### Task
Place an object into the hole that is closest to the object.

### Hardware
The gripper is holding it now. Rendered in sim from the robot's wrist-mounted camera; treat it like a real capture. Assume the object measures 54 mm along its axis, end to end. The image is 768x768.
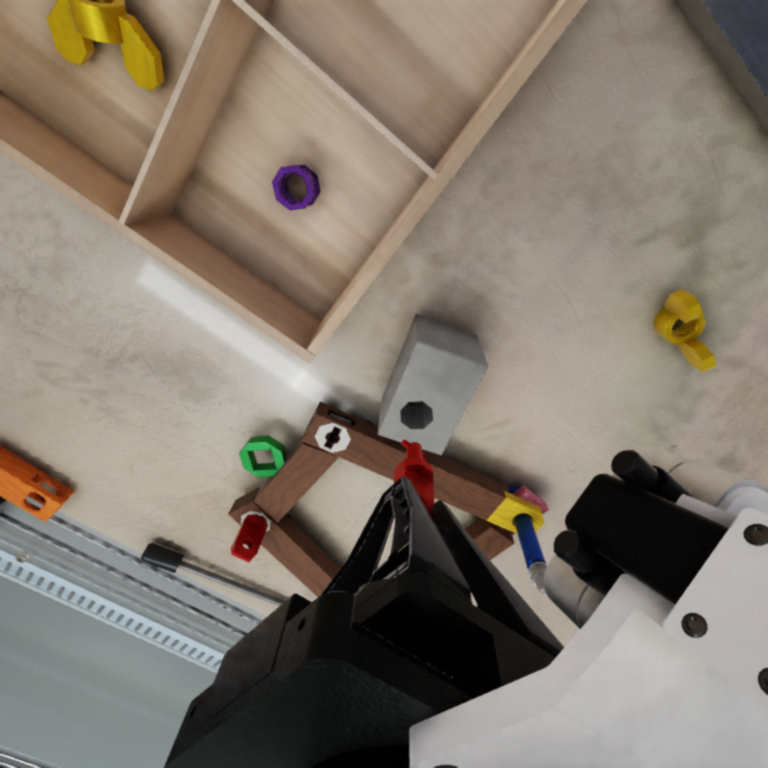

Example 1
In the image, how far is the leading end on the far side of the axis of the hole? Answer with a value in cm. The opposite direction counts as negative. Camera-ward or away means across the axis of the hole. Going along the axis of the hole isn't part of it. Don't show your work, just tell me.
-0.2
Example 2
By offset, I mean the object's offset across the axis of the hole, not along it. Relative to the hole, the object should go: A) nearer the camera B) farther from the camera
B
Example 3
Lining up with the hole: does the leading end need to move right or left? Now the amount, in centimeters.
Right, 0.2 cm
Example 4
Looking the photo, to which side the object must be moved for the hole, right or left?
Right
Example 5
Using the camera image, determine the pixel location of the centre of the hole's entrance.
(416, 415)
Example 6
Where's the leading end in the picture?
(414, 446)
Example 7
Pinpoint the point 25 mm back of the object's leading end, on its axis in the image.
(414, 478)
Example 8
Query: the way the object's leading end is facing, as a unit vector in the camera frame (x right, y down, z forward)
[0.07, -0.46, 0.88]
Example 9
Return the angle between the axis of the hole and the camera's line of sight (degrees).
32 deg
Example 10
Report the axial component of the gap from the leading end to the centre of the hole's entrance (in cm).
3.3 cm
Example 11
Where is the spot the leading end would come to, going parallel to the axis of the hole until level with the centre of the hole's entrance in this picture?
(413, 413)
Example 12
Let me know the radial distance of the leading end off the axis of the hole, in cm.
0.2 cm
